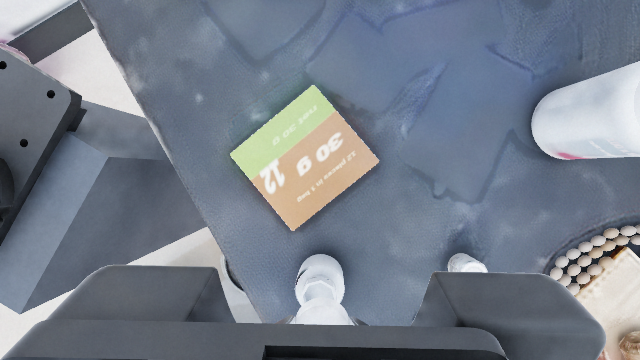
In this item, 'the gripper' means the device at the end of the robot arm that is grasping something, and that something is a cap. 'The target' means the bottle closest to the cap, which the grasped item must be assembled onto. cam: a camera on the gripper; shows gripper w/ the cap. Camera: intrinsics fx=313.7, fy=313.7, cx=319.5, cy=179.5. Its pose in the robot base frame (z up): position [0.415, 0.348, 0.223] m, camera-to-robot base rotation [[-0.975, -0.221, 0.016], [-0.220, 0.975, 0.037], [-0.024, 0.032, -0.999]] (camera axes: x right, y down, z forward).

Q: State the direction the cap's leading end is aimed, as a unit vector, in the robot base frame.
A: [0.00, 0.04, -1.00]
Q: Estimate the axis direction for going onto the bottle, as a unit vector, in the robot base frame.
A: [0.00, 0.00, -1.00]
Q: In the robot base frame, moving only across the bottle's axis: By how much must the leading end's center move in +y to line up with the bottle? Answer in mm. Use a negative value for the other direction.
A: 1.5
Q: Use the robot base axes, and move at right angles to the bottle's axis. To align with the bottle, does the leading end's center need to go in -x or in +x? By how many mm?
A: 2.3 mm +x
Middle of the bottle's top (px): (318, 298)
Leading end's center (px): (322, 324)
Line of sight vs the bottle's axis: 23°
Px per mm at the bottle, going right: 1.7
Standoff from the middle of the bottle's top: 32.8 mm
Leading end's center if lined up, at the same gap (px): (316, 325)
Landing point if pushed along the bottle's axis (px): (323, 296)
